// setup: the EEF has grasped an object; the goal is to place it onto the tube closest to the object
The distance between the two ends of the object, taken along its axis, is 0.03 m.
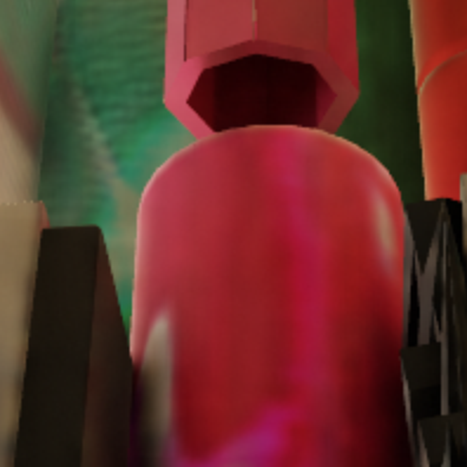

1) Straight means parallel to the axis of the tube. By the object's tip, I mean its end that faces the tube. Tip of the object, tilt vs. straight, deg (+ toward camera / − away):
-12°
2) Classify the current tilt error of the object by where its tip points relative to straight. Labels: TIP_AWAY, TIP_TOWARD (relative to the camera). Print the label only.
TIP_AWAY
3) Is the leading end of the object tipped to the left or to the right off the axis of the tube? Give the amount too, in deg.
1° left
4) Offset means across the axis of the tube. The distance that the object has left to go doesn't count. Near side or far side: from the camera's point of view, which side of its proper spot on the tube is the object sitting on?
Far side
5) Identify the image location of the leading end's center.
(270, 215)
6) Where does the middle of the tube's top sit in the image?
(260, 99)
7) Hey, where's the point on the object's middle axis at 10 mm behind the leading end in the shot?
(273, 339)
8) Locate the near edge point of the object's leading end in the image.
(269, 119)
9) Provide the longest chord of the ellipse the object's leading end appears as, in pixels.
264
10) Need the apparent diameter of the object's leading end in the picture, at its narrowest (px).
180
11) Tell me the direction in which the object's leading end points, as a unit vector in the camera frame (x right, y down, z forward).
[0.00, -0.65, 0.76]
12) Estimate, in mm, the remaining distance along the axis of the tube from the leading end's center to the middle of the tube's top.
7.7 mm
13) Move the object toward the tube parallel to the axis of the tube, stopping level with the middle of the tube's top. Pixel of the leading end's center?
(269, 117)
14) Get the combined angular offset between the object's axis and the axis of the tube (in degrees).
12
